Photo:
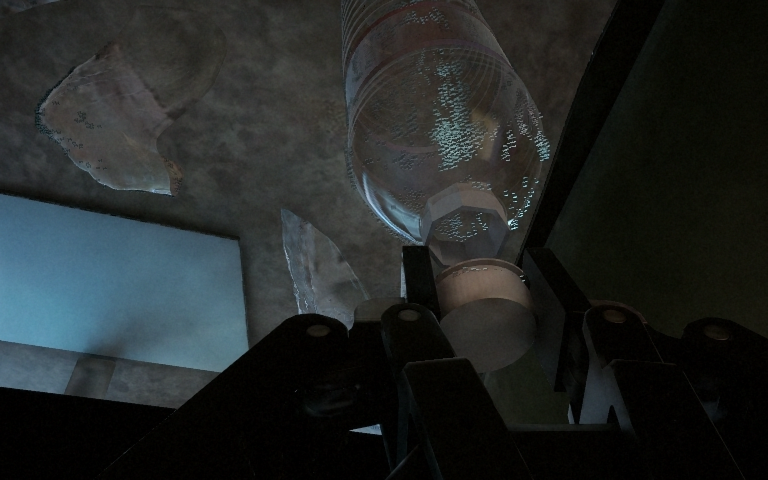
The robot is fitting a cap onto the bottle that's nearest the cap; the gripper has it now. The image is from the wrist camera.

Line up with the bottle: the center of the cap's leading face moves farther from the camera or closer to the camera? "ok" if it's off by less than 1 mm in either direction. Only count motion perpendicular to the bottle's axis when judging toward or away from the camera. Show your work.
Leading end at (476, 301), bottle at (467, 240)
Gap along the axis ≈ 16.7 mm
Pushed straight on, it lands at (465, 260)
Its miss has a component of 19.1 px farther from the camera
Scale that way ≈ 2.58 px/mm
Offset = 19.1 / 2.58 = 7.4 mm
Answer: closer
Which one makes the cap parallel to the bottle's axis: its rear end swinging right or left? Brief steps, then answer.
Leading end at (476, 301)
10 mm back along its center line: (483, 327)
If it were straight, that would be at (483, 328)
The difference has a component of 1.3 px right
At about 3.92 px/mm, that's 1.3 / 3.92 = 0.3 mm
Its rear end leans asin(0.3 / 10) = 2° that way, so its leading end points left
Answer: left
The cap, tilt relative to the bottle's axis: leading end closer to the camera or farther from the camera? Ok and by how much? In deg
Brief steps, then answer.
Leading end at (476, 301)
10 mm back along its center line: (483, 327)
If it were straight, that would be at (483, 328)
The difference has a component of 1.6 px closer to the camera
At about 2.56 px/mm, that's 1.6 / 2.56 = 0.6 mm
Its rear end leans asin(0.6 / 10) = 3° that way, so its leading end points farther from the camera
Answer: 3° farther
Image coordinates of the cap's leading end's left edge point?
(421, 315)
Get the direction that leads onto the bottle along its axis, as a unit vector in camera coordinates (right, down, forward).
[-0.07, -0.64, 0.77]
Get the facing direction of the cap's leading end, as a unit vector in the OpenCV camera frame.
[-0.08, -0.59, 0.81]
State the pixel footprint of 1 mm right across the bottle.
3.6
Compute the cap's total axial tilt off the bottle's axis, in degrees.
4
